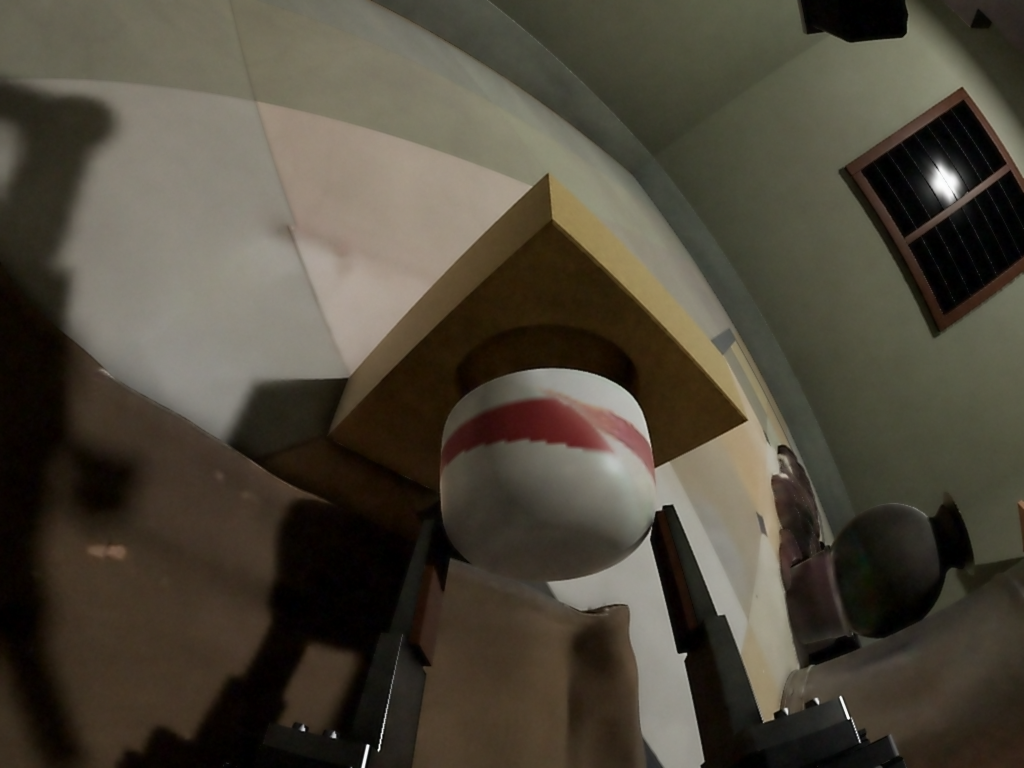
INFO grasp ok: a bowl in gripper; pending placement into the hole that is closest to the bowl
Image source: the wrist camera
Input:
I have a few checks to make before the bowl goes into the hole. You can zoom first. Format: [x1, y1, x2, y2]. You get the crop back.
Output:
[310, 220, 670, 580]
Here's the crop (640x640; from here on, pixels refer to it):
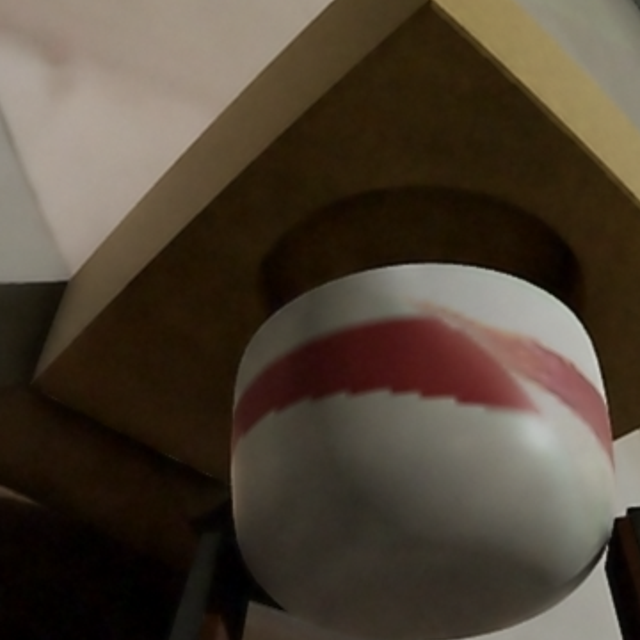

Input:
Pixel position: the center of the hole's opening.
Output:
(419, 316)

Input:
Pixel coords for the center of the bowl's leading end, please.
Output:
(417, 389)

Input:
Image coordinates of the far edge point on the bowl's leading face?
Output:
(417, 478)

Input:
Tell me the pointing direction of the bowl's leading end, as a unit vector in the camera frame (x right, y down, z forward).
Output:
[-0.01, -0.72, 0.69]

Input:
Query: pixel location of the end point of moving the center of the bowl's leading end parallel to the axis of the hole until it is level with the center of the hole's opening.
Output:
(416, 317)

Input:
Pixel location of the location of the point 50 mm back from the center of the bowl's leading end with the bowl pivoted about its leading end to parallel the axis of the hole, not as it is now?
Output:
(416, 609)

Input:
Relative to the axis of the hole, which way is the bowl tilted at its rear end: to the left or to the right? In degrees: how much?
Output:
Right, 3 deg

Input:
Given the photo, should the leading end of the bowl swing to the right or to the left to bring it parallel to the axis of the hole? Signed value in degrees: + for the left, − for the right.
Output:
-3

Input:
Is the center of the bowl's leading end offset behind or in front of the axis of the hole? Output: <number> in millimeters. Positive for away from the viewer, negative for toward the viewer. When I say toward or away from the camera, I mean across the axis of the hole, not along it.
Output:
0.5

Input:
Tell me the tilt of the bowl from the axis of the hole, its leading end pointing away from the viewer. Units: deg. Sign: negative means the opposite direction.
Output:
0

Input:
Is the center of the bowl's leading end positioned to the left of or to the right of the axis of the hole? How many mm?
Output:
Left, 0.6 mm
